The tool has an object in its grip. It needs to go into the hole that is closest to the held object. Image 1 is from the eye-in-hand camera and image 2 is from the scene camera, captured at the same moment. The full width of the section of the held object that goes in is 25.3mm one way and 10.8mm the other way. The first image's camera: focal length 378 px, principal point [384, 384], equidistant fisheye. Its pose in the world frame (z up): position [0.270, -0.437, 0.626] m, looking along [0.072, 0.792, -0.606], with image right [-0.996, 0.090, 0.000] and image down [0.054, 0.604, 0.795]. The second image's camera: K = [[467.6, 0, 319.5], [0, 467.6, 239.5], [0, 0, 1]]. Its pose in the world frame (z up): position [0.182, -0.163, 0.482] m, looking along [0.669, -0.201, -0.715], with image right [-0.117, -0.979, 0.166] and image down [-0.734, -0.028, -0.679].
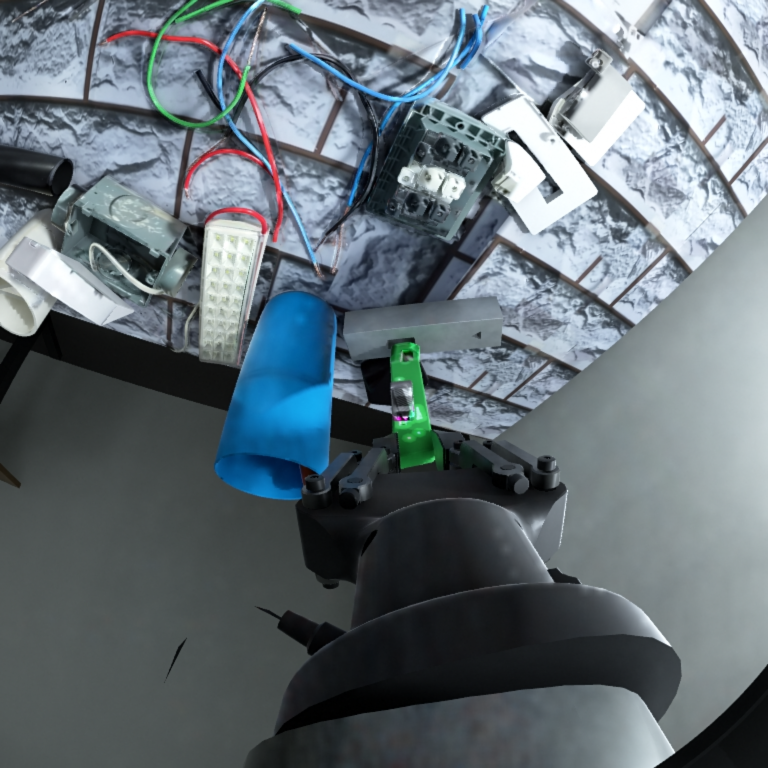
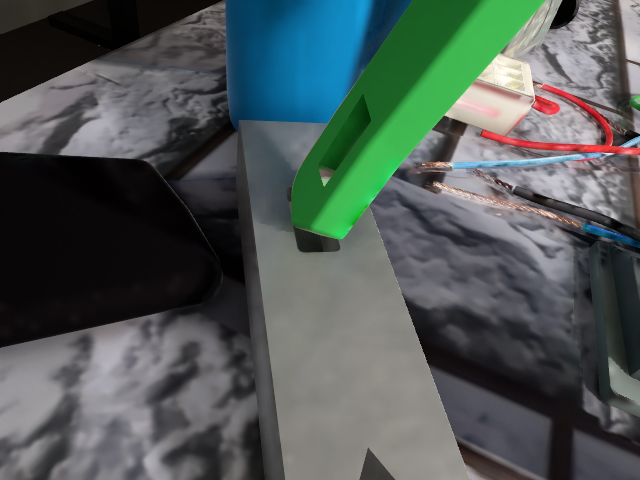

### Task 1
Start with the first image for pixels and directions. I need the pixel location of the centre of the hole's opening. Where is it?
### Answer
[400, 343]

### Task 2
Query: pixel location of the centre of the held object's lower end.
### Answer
[404, 347]

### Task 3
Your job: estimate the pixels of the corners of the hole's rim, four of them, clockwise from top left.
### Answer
[385, 340], [414, 337], [415, 346], [387, 349]

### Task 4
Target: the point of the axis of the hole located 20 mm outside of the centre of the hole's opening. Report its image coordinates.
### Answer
[401, 359]

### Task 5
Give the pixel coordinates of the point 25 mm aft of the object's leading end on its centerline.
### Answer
[405, 359]

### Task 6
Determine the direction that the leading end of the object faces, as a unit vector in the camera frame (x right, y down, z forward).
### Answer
[0.02, -0.53, 0.85]

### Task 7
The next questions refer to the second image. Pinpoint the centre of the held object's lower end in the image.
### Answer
[305, 219]

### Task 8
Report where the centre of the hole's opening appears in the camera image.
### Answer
[311, 217]

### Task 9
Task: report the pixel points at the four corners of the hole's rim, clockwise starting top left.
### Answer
[285, 187], [323, 187], [341, 251], [298, 252]

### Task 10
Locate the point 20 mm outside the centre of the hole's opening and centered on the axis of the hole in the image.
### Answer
[323, 162]

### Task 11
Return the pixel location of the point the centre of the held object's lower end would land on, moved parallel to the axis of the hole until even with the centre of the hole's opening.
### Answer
[304, 225]

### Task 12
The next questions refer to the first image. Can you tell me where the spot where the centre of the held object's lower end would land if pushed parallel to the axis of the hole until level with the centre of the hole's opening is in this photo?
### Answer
[404, 344]

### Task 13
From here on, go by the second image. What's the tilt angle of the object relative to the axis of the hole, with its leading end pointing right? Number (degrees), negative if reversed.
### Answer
-20

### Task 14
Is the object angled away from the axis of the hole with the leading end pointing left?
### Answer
Yes

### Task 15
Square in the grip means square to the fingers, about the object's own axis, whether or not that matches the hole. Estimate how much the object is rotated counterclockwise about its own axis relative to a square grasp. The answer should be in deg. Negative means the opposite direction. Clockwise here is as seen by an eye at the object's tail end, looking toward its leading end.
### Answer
1

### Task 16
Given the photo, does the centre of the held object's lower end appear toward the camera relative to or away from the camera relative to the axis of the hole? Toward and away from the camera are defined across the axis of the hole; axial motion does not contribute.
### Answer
Toward

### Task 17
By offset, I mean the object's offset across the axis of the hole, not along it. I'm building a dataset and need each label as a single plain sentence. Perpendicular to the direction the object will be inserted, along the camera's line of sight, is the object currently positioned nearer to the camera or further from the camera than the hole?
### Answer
It is positioned nearer to the camera.

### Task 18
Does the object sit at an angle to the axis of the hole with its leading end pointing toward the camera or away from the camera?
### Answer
Toward

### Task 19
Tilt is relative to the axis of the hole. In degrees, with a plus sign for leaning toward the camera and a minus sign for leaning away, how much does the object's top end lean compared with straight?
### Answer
-5°

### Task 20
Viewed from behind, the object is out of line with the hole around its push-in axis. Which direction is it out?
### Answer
Clockwise

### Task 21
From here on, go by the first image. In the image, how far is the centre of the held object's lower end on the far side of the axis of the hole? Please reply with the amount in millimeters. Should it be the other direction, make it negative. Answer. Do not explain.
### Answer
2.5

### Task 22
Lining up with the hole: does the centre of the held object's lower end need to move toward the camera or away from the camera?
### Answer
Toward
